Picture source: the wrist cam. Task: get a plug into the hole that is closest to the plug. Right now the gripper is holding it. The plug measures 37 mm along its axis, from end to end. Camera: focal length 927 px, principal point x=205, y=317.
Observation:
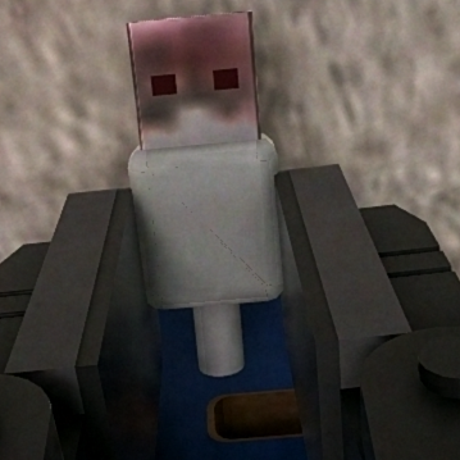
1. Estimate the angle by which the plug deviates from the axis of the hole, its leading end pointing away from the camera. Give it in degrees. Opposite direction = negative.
-13
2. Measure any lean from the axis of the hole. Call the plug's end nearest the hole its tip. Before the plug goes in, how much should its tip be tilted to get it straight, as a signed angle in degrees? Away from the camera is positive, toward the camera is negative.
+13°
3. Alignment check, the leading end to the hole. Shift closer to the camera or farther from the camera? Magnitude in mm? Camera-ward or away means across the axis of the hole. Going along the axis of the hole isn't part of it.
Closer, 2 mm
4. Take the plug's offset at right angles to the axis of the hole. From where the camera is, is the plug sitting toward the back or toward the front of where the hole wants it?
back
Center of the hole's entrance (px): x=285, y=412
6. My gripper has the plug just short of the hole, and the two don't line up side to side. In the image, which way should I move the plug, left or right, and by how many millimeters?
Right, 7 mm
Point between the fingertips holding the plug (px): x=214, y=292
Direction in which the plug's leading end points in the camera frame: [0.09, 0.94, 0.33]
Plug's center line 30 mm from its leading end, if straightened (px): x=194, y=104
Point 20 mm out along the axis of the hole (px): x=275, y=253
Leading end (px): x=221, y=368
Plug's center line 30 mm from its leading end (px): x=196, y=88
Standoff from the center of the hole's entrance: 5 mm
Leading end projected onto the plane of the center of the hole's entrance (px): x=225, y=408
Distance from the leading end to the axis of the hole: 7 mm
